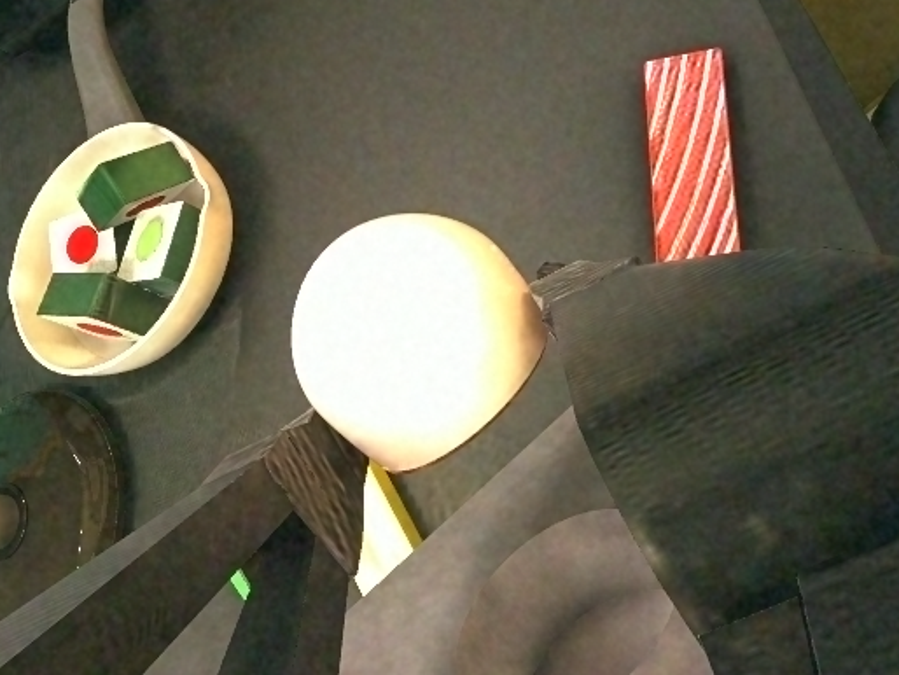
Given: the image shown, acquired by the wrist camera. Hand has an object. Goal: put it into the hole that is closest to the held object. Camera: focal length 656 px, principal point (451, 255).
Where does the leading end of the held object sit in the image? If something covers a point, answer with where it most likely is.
(464, 386)

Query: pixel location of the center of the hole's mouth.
(561, 601)

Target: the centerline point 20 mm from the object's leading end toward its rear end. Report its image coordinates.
(384, 299)

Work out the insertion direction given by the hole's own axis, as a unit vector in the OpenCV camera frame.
[0.55, 0.83, 0.12]

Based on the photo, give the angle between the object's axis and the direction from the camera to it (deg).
68.6

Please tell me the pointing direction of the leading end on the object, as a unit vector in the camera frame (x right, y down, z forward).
[0.64, 0.74, 0.21]

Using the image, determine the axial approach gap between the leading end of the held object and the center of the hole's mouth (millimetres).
36.5

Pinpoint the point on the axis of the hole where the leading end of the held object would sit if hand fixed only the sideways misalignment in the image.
(437, 421)

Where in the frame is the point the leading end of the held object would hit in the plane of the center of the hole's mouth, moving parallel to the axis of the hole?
(579, 556)

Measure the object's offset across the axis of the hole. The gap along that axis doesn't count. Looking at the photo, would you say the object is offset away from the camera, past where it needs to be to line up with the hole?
Yes

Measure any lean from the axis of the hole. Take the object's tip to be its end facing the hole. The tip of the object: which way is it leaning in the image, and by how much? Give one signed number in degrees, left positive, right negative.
-7.7°

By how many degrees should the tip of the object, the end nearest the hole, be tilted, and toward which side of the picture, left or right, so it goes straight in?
7.7° to the left

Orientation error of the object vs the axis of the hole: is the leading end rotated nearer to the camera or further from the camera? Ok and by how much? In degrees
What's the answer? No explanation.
4.2° further

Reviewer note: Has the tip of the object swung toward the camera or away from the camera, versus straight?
The tip has swung 4.2° away from the camera.
